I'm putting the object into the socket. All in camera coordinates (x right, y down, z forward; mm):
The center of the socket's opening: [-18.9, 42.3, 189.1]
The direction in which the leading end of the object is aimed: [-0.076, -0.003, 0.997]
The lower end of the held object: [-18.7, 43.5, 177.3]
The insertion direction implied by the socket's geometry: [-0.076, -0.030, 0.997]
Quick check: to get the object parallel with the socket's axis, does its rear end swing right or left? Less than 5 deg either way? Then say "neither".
neither

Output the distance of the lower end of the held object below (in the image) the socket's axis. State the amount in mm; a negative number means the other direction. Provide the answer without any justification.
1

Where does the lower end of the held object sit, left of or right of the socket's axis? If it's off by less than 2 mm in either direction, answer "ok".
ok

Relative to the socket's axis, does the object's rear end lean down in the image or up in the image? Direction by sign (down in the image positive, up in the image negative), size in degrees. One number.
-2
